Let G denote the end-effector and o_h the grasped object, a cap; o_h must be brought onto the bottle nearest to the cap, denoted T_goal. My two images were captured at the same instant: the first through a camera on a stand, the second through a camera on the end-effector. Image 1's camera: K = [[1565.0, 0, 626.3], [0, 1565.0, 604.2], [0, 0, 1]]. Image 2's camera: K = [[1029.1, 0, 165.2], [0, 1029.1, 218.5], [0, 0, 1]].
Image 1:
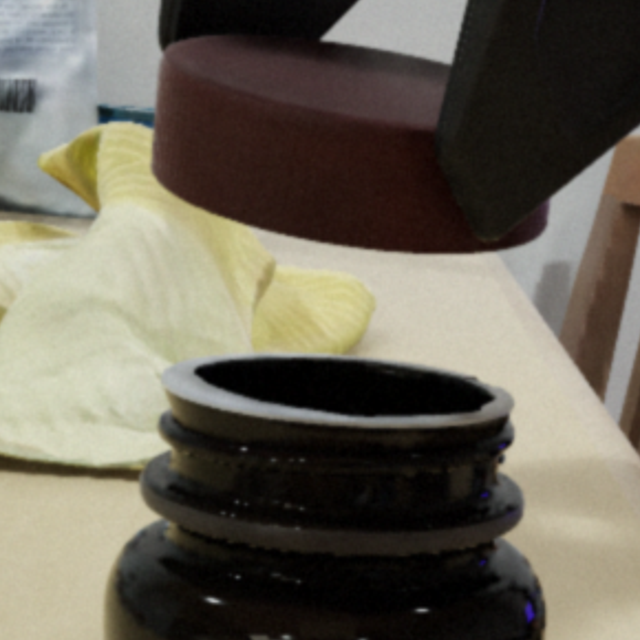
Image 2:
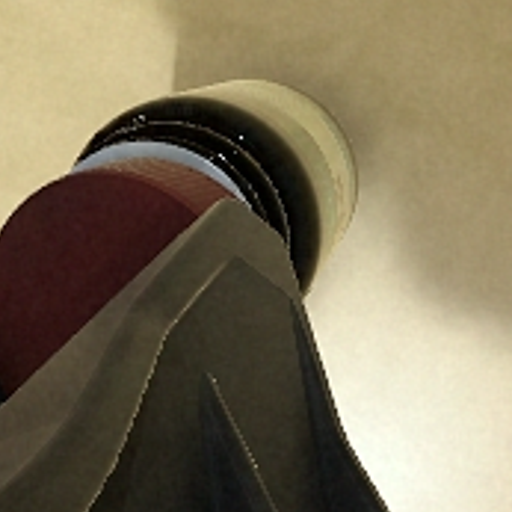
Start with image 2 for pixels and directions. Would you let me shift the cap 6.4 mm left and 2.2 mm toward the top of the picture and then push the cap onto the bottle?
Not yet. Swing the cap's back end 11 degrees right, pivoting on its leading end. Then make that move, and push it straight on.
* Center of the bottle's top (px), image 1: (341, 383)
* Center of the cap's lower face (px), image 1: (354, 193)
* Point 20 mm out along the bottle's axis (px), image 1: (351, 185)
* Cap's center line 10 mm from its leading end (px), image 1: (364, 95)
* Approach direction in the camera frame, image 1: [-0.10, 0.95, 0.30]
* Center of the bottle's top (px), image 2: (146, 259)
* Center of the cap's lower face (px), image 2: (151, 307)
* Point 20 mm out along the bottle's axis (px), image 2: (103, 290)
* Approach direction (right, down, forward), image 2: [0.28, -0.18, 0.94]
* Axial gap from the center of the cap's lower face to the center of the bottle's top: 18.8 mm
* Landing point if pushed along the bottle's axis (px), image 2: (187, 276)
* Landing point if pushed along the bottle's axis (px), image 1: (345, 371)
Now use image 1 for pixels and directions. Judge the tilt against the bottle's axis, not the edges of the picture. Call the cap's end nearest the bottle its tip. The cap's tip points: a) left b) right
a
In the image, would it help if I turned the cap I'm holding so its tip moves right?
Yes
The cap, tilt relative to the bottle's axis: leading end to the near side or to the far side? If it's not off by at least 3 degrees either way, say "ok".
Far side
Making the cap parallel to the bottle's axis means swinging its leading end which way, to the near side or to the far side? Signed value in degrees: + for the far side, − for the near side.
-10
